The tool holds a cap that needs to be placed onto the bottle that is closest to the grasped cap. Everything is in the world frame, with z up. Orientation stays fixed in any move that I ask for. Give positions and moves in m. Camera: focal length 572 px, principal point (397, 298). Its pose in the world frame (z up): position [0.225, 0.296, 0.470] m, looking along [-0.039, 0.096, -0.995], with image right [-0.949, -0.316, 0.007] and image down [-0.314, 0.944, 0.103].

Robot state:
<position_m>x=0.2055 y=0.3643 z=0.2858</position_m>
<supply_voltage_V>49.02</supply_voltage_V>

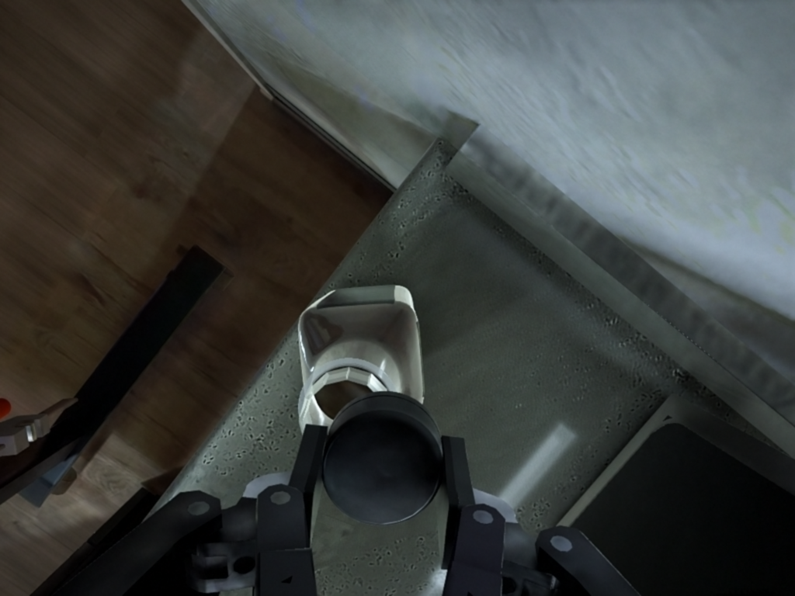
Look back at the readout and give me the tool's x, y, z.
x=0.2055 y=0.3643 z=0.2858
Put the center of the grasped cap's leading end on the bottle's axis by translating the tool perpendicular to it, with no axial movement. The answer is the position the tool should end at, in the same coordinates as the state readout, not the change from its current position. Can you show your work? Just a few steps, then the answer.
Now at x=0.2055 y=0.3643 z=0.2858
Move by x=0.0144 y=0.0014 z=0.0000
x: 0.2055 + 0.0144 = 0.2199
y: 0.3643 + 0.0014 = 0.3657
z: 0.2858 + 0.0000 = 0.2858
Answer: x=0.2199 y=0.3657 z=0.2858
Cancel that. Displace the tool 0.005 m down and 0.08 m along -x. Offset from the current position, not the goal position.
x=-0.0800 y=0.0000 z=-0.0050
